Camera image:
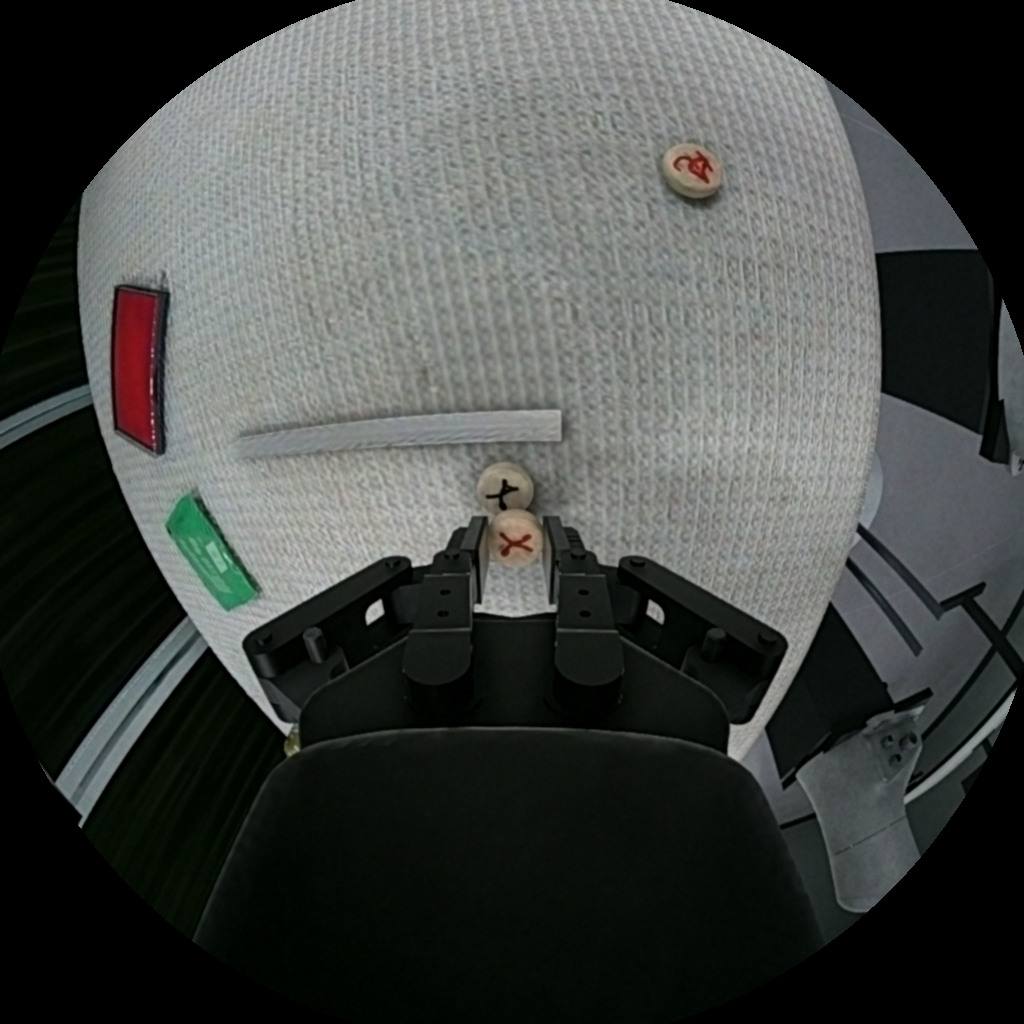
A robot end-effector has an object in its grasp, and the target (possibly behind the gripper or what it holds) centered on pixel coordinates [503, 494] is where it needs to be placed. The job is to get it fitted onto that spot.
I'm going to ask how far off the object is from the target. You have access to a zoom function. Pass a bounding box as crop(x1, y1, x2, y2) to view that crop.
crop(430, 420, 630, 620)
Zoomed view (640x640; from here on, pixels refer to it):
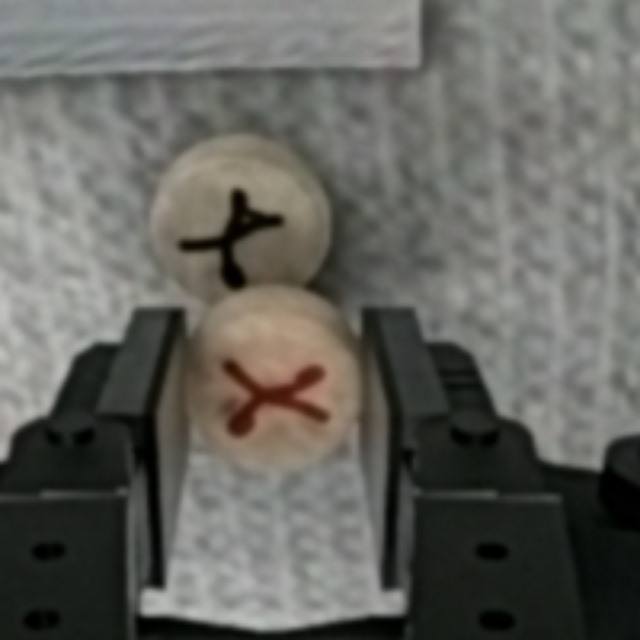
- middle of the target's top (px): (234, 239)
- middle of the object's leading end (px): (274, 360)
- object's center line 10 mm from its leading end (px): (273, 393)
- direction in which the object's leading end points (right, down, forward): [0.01, -0.39, 0.92]
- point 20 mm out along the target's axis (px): (210, 309)
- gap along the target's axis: 4.7 mm
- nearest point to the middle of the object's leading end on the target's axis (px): (229, 254)
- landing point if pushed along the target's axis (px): (277, 343)
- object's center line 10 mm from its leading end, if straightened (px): (265, 398)

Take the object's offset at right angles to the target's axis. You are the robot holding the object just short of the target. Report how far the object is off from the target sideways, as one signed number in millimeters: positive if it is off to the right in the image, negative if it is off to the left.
+9.7 mm

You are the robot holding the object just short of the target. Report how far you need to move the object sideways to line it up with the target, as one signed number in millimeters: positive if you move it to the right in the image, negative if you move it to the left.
-9.7 mm

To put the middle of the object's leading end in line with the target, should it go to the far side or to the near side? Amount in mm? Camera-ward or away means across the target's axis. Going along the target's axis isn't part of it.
near side, 14.0 mm

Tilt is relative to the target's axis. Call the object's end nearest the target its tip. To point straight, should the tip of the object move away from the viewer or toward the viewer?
toward

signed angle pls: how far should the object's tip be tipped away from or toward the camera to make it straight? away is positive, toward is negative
-6°
